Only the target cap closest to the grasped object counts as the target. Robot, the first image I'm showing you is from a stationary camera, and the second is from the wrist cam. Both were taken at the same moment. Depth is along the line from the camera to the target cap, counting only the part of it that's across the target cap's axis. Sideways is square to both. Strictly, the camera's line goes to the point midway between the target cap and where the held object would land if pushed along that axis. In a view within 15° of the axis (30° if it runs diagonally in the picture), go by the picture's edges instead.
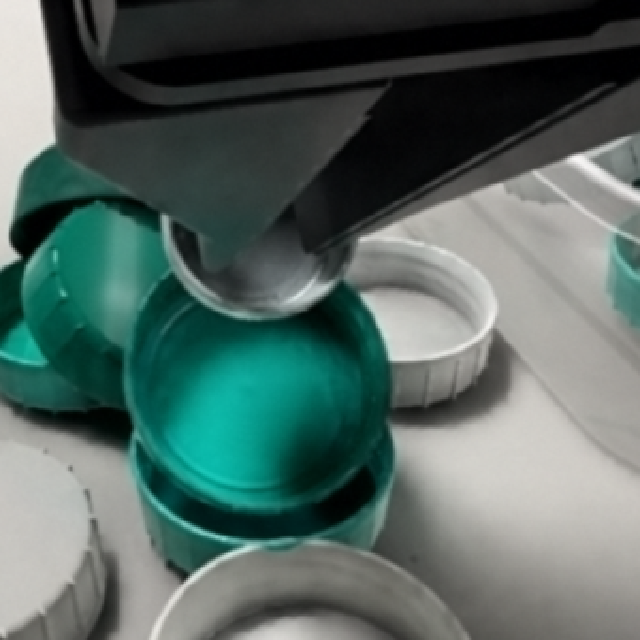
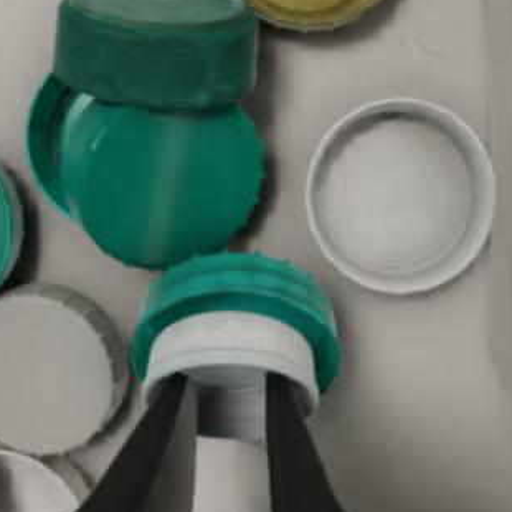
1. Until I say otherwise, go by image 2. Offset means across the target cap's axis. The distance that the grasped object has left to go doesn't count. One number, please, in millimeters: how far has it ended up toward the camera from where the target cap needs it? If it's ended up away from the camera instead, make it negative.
+17.6 mm
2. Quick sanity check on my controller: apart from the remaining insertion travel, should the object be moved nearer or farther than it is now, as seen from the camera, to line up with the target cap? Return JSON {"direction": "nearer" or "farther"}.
{"direction": "farther"}
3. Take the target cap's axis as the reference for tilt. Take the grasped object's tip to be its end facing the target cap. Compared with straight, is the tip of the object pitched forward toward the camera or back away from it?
The tip is pitched forward toward the camera.
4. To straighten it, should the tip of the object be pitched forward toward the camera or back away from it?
The tip should be pitched back away from the camera.
